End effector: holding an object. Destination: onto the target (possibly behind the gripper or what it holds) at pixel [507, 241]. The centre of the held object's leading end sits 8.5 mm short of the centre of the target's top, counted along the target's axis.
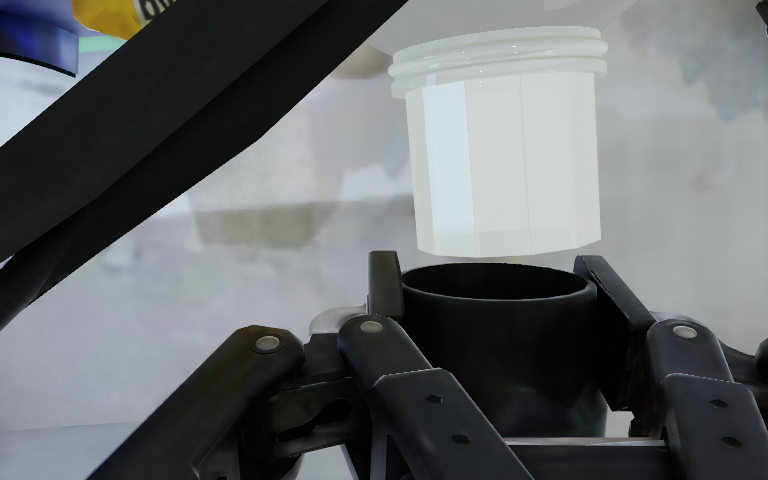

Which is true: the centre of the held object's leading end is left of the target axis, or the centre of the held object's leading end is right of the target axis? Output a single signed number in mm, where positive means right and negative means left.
-4

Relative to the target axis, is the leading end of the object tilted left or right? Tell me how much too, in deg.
Right, 5°

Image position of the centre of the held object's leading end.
(491, 278)

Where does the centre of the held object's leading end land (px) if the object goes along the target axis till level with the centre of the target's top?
(489, 242)

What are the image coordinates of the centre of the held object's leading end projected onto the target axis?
(509, 276)

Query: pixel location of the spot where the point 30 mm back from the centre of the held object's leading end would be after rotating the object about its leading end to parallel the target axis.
(499, 400)
